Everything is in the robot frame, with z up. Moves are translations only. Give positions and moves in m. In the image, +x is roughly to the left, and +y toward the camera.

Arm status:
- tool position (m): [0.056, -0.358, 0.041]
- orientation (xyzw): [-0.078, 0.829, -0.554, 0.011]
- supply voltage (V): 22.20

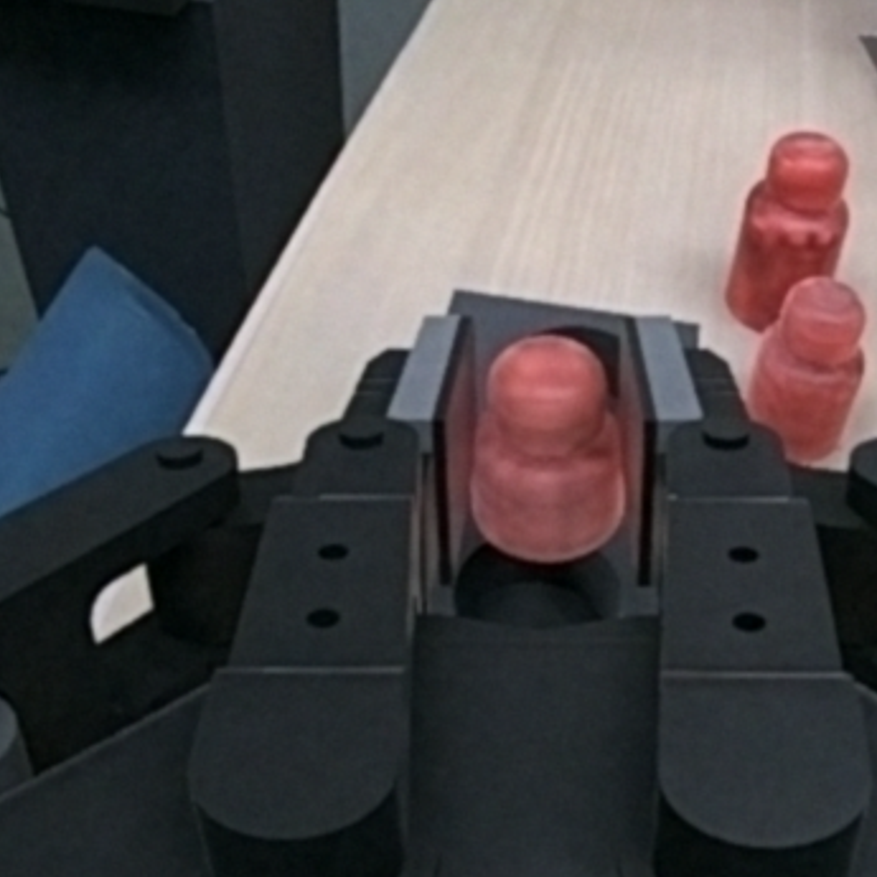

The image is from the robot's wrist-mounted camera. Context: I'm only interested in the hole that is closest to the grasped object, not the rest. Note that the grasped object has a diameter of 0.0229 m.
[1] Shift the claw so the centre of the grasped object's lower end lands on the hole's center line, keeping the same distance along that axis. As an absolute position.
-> [0.056, -0.356, 0.041]
